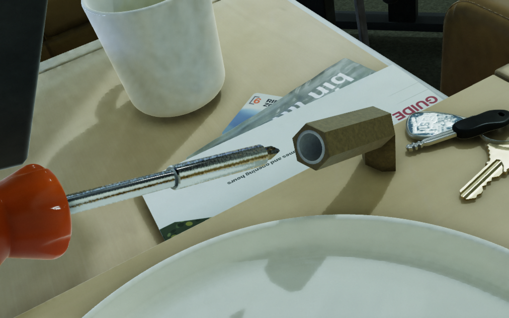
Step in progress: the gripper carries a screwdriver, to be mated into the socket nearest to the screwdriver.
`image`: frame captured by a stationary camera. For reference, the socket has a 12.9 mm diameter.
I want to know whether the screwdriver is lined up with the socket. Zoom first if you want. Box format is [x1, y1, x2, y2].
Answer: [230, 90, 360, 220]
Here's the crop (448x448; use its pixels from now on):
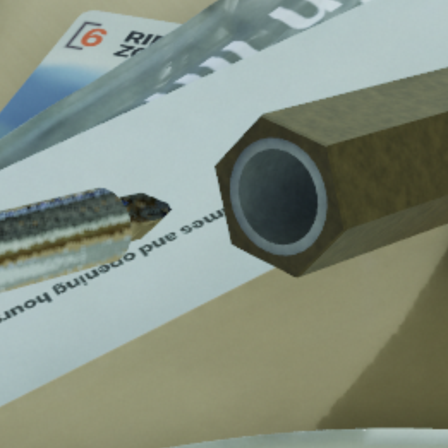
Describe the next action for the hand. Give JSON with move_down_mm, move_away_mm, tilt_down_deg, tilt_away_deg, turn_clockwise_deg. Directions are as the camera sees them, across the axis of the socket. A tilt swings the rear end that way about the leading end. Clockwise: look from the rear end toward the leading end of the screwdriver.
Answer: {"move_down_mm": 2.6, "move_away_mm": -4.3, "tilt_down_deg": 1, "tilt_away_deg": -3, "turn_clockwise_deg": 0}
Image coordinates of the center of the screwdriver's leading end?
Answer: [168, 208]
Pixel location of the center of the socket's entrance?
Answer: [277, 196]
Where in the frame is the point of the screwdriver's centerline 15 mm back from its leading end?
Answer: [84, 230]
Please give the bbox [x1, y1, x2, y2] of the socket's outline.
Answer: [238, 149, 317, 244]
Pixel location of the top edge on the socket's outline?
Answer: [263, 150]
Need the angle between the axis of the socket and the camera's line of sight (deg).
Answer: 38.5
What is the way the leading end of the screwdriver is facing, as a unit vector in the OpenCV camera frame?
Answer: [0.72, -0.19, 0.67]
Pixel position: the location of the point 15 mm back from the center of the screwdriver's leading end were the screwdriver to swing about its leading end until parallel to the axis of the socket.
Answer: [90, 231]
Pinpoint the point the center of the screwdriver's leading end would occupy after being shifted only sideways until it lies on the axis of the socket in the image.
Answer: [199, 220]
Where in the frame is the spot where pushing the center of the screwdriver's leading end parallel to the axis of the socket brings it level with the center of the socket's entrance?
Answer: [247, 185]
